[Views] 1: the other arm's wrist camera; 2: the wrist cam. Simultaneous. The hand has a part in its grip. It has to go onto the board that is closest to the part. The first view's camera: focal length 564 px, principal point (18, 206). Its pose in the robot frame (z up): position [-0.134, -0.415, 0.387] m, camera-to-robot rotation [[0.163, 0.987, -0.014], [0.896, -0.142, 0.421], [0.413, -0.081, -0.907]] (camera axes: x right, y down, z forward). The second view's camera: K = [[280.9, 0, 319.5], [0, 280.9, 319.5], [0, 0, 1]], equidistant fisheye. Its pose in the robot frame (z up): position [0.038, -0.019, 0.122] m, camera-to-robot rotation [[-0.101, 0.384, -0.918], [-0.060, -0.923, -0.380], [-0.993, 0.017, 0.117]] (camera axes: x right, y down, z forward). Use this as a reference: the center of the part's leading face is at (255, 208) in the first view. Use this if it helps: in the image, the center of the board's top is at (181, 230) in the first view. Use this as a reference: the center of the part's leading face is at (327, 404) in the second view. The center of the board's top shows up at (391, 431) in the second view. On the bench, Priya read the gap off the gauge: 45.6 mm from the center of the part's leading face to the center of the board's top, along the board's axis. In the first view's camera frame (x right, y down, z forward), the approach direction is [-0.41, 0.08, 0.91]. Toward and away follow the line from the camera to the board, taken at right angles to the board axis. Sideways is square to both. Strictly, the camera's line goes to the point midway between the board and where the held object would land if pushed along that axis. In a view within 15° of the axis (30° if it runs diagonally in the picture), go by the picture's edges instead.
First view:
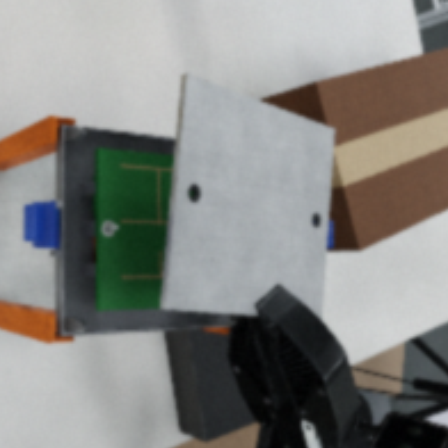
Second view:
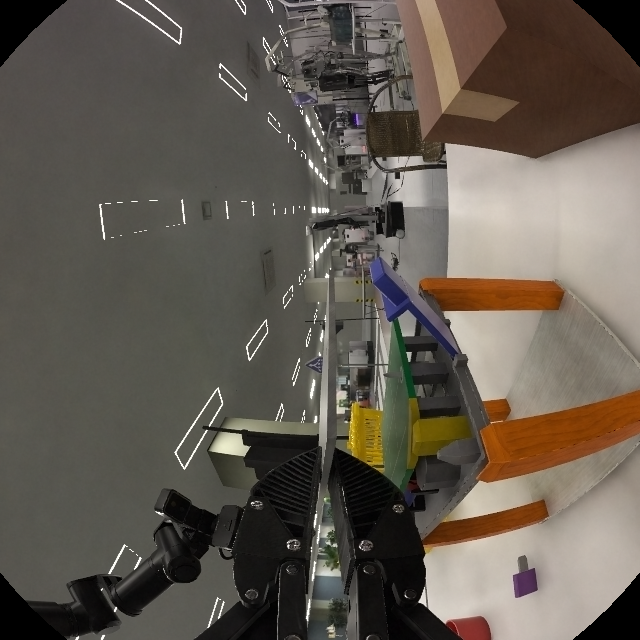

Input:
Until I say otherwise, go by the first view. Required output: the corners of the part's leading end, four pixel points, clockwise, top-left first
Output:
(181, 74), (329, 129), (316, 319), (159, 308)
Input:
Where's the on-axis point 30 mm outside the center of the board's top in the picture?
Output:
(215, 228)
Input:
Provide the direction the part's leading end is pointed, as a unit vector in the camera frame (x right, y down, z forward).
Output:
[-0.52, 0.01, 0.86]
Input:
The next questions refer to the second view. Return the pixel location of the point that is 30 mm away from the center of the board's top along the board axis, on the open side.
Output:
(349, 431)
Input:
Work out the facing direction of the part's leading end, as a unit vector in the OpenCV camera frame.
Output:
[1.00, 0.05, 0.00]
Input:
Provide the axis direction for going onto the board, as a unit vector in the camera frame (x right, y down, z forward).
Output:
[0.99, -0.02, -0.12]
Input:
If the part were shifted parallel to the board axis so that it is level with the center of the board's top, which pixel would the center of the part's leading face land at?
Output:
(392, 403)
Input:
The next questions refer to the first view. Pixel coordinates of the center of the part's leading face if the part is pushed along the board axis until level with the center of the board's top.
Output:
(201, 213)
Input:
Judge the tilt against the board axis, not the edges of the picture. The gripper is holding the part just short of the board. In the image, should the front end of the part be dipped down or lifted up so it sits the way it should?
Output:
down
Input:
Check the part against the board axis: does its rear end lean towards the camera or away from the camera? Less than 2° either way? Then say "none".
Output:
Away
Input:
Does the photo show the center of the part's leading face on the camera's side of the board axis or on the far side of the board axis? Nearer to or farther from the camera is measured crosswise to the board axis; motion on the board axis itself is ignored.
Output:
Far side
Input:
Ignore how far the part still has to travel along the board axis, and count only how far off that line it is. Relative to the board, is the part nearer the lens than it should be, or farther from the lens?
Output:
Farther
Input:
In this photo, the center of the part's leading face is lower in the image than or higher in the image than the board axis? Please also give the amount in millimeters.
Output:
10.5 mm higher
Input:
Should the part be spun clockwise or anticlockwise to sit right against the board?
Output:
anticlockwise
